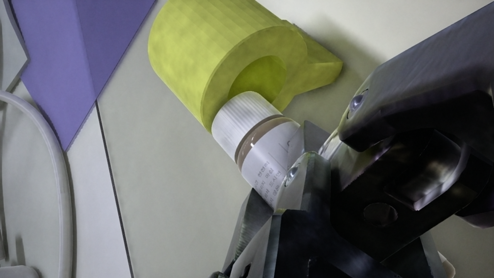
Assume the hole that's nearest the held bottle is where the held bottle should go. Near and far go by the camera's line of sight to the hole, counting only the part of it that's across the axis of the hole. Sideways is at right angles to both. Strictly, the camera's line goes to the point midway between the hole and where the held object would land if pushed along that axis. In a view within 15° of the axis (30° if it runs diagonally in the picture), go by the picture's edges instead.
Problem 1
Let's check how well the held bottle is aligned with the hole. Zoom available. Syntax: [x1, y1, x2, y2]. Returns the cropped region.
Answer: [180, 20, 360, 200]
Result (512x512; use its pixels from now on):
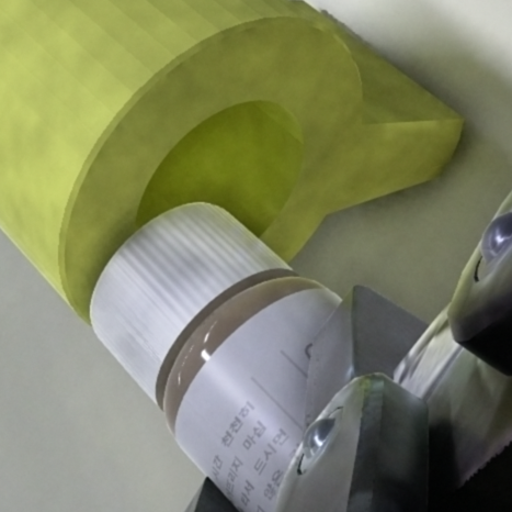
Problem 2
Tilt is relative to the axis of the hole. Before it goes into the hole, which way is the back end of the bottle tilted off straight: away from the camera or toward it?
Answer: The back end is tilted 4° away from the camera.
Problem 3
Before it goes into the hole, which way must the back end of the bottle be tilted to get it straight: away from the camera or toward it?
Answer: The back end must be tilted 4° toward the camera.
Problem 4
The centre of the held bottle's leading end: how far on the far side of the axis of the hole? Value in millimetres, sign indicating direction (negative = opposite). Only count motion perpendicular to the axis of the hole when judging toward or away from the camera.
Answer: -0.2
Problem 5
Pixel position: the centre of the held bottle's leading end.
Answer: x=160, y=272
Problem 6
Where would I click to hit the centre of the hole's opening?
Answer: x=222, y=192
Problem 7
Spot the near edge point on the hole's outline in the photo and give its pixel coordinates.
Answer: x=176, y=143
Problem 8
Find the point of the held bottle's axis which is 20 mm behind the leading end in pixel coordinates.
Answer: x=271, y=384
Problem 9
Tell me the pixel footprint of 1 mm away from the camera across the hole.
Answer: 5.1
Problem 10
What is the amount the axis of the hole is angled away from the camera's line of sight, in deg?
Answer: 54°
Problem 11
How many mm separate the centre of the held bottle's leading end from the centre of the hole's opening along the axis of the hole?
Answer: 1.7 mm
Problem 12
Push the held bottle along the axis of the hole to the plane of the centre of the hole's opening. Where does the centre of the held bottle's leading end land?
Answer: x=152, y=264
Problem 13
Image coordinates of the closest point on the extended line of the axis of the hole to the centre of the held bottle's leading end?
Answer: x=230, y=200
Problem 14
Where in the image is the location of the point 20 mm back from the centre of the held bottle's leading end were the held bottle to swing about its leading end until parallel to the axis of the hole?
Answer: x=267, y=380
